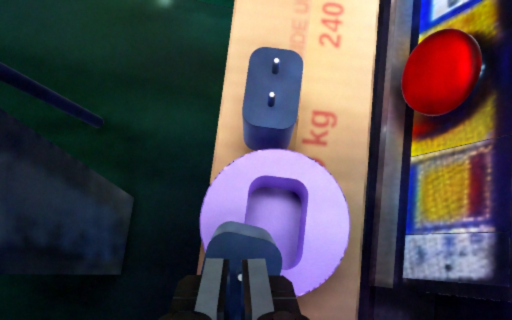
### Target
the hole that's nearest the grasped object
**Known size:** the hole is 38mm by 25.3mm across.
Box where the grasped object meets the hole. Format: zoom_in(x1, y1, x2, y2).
zoom_in(100, 50, 370, 320)
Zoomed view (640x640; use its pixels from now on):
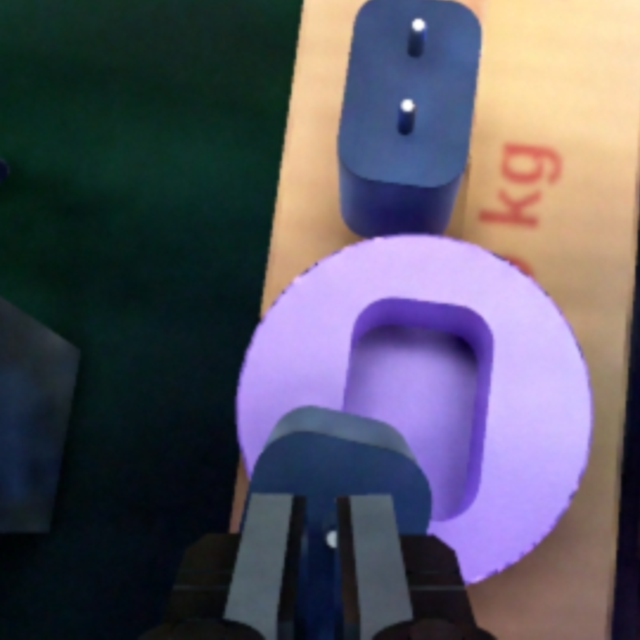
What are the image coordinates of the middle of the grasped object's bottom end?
(324, 520)
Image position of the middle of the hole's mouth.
(415, 407)
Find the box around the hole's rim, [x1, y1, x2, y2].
[334, 298, 494, 520]
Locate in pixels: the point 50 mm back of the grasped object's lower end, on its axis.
(321, 583)
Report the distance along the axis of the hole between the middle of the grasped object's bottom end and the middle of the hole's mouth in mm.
Unclear when looking along the axis: about 0 to 14 mm. A look from the side would settle it.
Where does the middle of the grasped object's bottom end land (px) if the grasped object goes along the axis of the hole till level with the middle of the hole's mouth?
(324, 520)
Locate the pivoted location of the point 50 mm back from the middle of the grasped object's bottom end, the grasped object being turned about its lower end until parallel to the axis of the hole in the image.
(315, 516)
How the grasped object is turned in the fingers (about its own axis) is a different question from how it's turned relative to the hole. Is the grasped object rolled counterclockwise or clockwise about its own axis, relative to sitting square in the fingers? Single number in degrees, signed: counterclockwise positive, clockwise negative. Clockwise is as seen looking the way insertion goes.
-13
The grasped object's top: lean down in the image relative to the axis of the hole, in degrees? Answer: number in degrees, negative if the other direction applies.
10
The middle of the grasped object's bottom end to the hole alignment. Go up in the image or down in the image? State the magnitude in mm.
up, 19.4 mm
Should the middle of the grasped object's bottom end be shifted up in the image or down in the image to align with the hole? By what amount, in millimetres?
up, 19.4 mm
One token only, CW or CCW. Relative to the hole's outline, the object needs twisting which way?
CCW
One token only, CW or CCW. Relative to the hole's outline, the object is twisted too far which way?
CW
